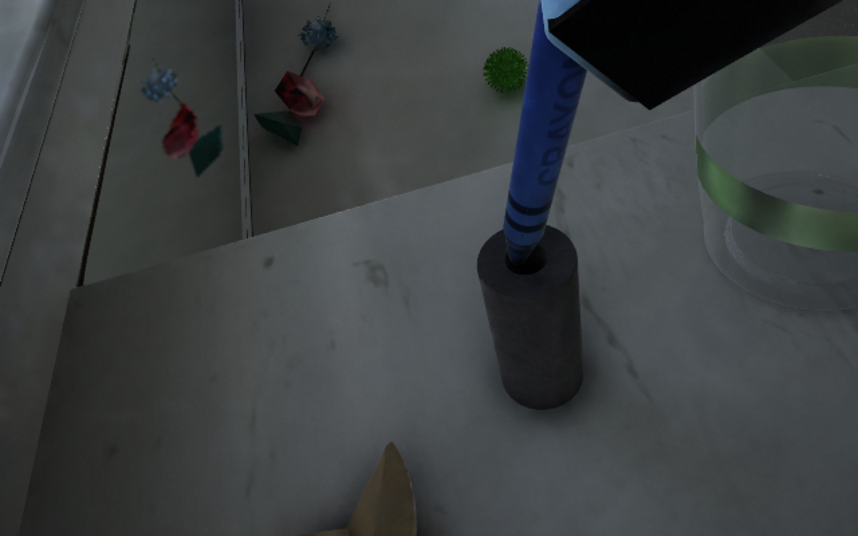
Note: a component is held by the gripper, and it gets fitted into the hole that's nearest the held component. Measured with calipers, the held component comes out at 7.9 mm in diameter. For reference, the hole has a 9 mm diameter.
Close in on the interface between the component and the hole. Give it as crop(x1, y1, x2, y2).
crop(400, 110, 620, 330)
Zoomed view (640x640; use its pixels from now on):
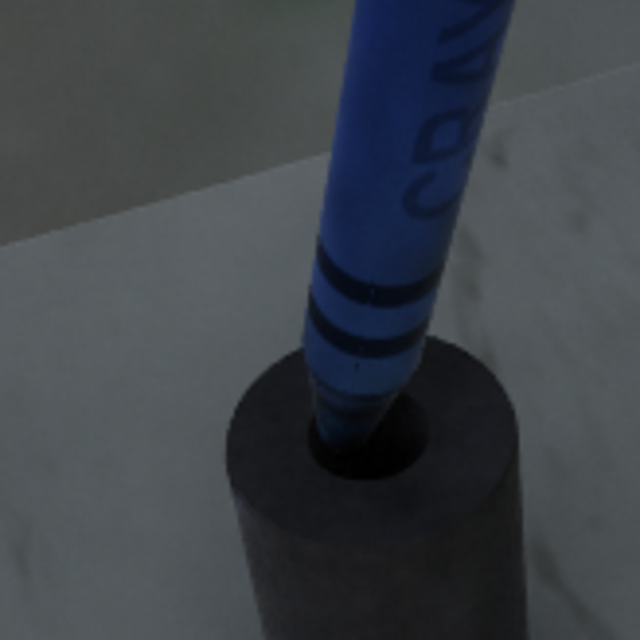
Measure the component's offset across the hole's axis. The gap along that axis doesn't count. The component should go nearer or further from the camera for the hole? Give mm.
Further, 2.6 mm.
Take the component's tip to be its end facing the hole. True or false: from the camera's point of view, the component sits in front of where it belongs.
True
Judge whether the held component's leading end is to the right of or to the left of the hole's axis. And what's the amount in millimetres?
1.8 mm left
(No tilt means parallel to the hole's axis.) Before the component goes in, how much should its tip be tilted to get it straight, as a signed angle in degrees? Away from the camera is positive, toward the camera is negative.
-14°
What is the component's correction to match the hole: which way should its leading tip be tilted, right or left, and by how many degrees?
Right, 10 degrees
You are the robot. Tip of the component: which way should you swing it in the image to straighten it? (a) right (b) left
a
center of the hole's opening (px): [368, 433]
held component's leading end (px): [343, 433]
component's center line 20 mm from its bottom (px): [375, 280]
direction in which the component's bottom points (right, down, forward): [0.01, 0.46, 0.89]
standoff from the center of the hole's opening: 3.4 mm
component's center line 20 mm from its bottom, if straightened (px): [311, 228]
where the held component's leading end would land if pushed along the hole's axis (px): [347, 463]
